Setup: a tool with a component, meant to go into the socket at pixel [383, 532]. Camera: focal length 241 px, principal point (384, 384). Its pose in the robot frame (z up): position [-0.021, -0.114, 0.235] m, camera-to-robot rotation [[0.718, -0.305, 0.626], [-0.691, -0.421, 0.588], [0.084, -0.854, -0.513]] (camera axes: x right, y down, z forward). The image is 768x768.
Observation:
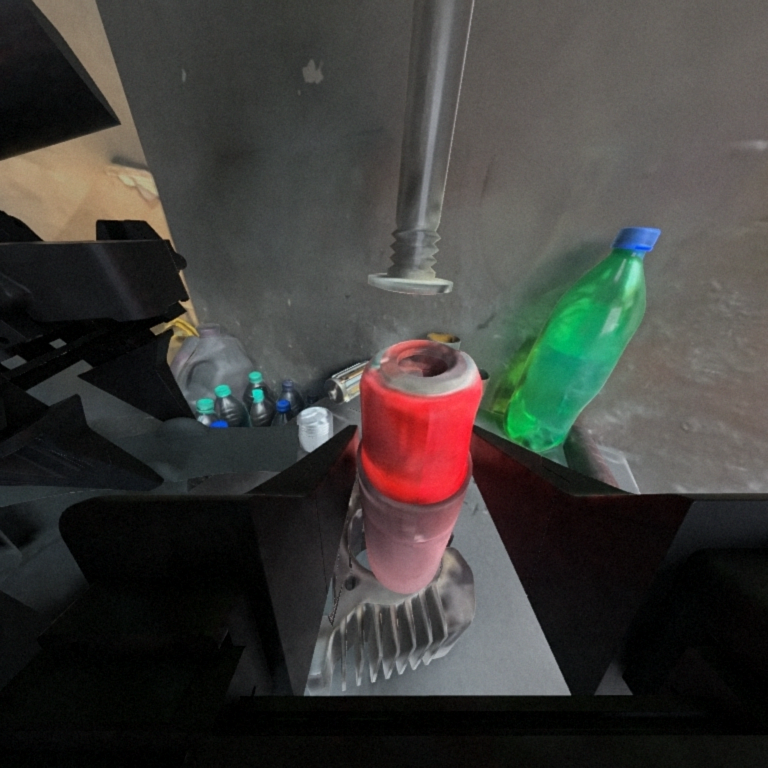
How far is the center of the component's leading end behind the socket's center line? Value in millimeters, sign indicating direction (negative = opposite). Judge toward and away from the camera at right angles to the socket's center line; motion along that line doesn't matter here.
-8
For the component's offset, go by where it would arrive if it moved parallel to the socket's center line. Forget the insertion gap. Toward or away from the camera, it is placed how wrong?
Too much toward the camera
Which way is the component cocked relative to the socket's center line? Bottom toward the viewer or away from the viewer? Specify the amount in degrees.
Away, 6°
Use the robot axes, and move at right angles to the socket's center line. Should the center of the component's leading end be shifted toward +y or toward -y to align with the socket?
+y
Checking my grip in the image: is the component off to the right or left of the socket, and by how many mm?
Right, 15 mm
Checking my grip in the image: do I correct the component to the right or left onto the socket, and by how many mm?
Left, 15 mm
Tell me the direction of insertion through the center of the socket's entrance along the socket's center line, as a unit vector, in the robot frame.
[0.00, 0.00, -1.00]
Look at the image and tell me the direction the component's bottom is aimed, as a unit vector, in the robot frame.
[0.12, 0.01, -0.99]
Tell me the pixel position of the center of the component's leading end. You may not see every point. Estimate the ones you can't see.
(403, 547)
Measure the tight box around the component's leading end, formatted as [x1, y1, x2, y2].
[367, 511, 439, 593]
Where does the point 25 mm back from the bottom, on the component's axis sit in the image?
(404, 530)
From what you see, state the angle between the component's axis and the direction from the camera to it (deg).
20°
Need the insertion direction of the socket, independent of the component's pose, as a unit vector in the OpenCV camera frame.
[-0.08, 0.85, 0.51]
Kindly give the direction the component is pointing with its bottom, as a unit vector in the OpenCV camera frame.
[0.00, 0.81, 0.59]
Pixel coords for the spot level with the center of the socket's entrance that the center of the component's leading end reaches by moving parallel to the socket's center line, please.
(402, 551)
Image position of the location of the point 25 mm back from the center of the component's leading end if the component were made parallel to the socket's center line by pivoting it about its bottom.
(408, 526)
